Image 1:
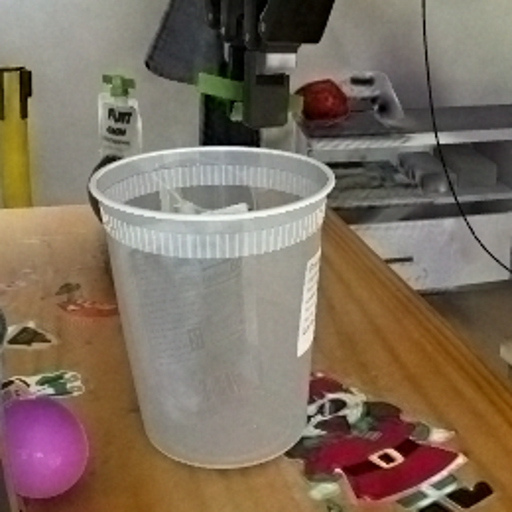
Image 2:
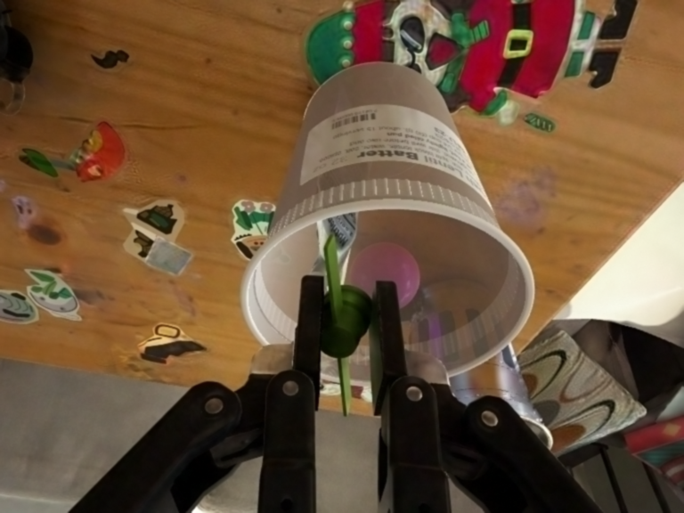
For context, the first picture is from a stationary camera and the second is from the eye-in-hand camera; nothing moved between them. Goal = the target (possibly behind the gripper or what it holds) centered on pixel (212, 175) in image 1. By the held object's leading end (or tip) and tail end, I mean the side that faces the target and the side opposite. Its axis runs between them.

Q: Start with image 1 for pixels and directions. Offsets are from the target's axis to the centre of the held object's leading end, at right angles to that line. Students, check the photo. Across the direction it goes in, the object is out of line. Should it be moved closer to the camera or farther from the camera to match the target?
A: Closer
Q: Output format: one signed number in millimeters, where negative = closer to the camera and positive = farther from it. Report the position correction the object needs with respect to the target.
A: -25.9
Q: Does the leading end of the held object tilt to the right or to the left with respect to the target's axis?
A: Left
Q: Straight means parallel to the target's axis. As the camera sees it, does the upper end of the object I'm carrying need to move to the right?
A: No
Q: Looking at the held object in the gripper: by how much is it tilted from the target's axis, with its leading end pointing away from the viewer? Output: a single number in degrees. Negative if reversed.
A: -16
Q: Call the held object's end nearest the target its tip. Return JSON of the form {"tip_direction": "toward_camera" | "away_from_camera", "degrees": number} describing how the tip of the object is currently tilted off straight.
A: {"tip_direction": "toward_camera", "degrees": 16}
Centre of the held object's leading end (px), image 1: (248, 122)
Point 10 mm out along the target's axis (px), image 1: (211, 155)
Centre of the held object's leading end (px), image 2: (348, 306)
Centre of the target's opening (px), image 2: (385, 312)
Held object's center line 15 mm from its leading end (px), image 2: (339, 333)
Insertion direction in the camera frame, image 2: [0.02, -0.71, 0.70]
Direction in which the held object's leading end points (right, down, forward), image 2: [0.19, -0.48, 0.85]
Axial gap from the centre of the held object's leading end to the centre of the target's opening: 19.8 mm
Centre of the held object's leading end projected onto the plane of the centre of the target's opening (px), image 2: (348, 264)
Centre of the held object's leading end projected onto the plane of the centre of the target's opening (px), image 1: (249, 160)
